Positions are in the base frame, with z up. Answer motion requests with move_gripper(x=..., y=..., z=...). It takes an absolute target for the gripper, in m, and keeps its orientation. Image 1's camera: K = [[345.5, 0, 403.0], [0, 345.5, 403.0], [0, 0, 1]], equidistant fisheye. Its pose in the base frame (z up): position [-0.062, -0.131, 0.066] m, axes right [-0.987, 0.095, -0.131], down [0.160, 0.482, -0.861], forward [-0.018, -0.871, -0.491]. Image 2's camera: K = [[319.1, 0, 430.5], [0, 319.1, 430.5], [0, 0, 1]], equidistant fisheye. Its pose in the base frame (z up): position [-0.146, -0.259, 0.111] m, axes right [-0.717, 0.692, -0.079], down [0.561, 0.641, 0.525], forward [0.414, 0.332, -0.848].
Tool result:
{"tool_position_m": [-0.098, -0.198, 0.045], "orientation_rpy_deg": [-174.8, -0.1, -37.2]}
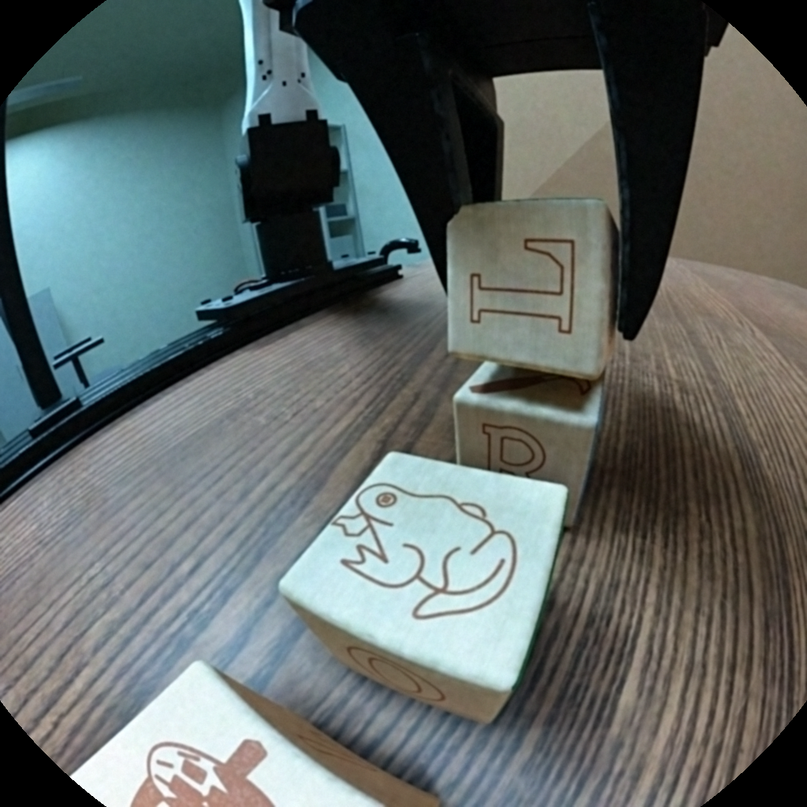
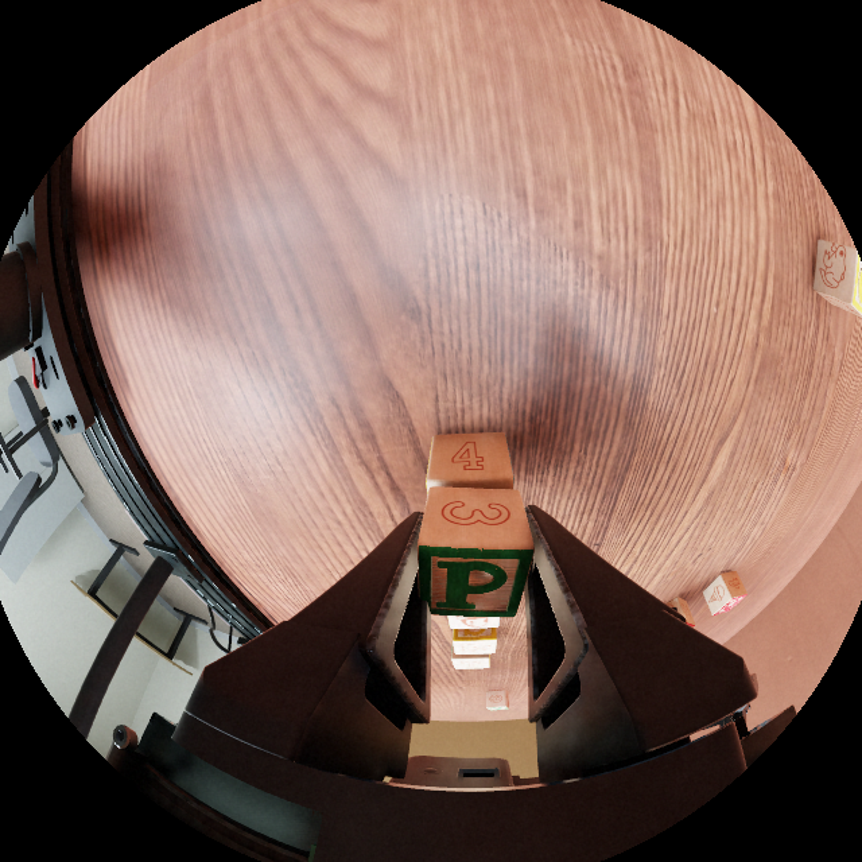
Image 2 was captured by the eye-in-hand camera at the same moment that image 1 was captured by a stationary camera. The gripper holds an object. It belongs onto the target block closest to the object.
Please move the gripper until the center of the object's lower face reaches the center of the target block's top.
move_gripper(x=-0.098, y=-0.198, z=0.040)
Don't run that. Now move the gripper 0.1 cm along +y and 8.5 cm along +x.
move_gripper(x=-0.013, y=-0.197, z=0.045)
